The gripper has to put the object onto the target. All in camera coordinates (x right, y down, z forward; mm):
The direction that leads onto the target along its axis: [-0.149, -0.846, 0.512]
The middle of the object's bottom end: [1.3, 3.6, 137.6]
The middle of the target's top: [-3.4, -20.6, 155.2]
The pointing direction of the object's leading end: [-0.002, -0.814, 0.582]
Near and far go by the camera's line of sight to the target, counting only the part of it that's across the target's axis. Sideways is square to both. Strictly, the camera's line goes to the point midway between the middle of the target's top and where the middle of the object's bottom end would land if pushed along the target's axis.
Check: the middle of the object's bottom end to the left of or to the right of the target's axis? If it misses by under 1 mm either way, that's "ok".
ok
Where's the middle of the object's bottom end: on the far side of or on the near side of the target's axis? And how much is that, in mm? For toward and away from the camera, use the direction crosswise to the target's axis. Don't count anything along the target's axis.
3 mm to the near side
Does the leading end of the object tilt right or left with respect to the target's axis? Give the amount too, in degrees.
8 degrees right
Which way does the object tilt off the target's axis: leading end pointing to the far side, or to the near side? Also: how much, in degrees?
5 degrees to the far side
